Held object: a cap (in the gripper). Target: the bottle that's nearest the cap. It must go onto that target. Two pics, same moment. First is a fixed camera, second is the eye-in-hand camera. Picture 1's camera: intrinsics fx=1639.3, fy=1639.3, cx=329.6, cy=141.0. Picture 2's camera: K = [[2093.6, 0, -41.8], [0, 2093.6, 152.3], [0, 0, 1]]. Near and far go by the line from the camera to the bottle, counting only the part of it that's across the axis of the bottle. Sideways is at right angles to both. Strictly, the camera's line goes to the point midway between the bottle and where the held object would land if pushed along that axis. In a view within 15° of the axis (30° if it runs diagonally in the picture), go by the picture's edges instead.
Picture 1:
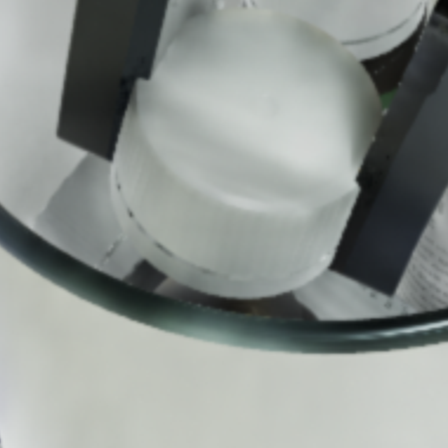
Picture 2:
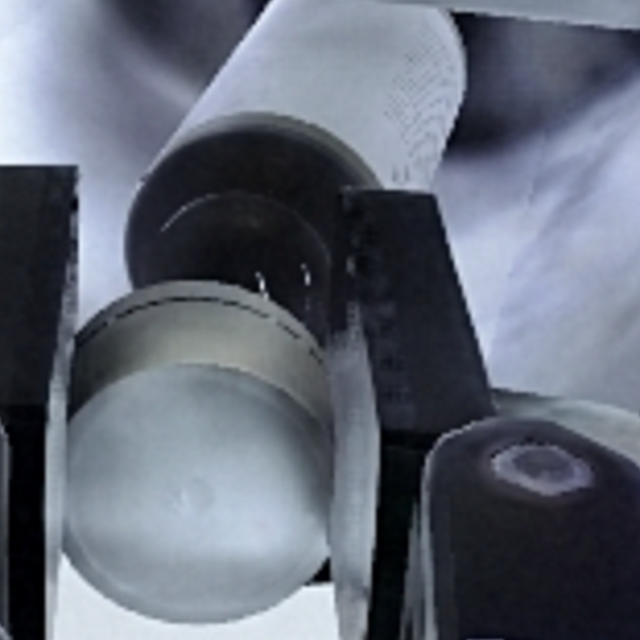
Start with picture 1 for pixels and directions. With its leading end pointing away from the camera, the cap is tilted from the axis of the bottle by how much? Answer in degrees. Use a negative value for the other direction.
6
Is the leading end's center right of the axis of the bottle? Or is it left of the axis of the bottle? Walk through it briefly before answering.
Leading end at (232, 193), bottle at (221, 325)
Gap along the axis ≈ 21.3 mm
Pushed straight on, it lands at (239, 327)
Its miss has a component of 18.1 px right
Scale that way ≈ 10.22 px/mm
Offset = 18.1 / 10.22 = 1.8 mm
Final answer: right
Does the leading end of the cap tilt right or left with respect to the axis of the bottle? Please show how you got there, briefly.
Leading end at (232, 193)
10 mm back along its center line: (254, 128)
If it were straight, that would be at (227, 119)
The difference has a component of 26.1 px right
At about 12.01 px/mm, that's 26.1 / 12.01 = 2.2 mm
Its rear end leans asin(2.2 / 10) = 13° that way, so its leading end points left
Final answer: left
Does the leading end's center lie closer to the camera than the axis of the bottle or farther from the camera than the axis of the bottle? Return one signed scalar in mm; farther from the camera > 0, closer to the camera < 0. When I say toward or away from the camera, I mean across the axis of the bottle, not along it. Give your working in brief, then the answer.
Picture 1: leading end at (232, 193), bottle at (221, 325)
Picture 2: leading end at (192, 409), bottle at (230, 300)
Let g be the gap along the axis, d the offset away from picture 1's camera, and s the offset to the right in picture 1
s ≈ 1.8 mm
In picture 1 it looks 11.5 mm out along the axis: 0.56 g + 0.83 d - 0.01 s = 11.5
In picture 2 it looks 8.6 mm out along the axis: 0.45 g - 0.59 d - 0.67 s = 8.6
Solving: g = 21.2 mm, d = -0.4 mm
Final answer: -0.4
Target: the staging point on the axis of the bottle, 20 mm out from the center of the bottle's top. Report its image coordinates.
(212, 199)
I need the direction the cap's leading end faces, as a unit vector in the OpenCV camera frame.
[-0.24, 0.57, 0.79]
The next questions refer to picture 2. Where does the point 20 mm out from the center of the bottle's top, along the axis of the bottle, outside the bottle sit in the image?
(173, 403)
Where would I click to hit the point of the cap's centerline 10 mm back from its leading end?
(193, 474)
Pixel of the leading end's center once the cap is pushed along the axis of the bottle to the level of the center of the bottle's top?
(251, 298)
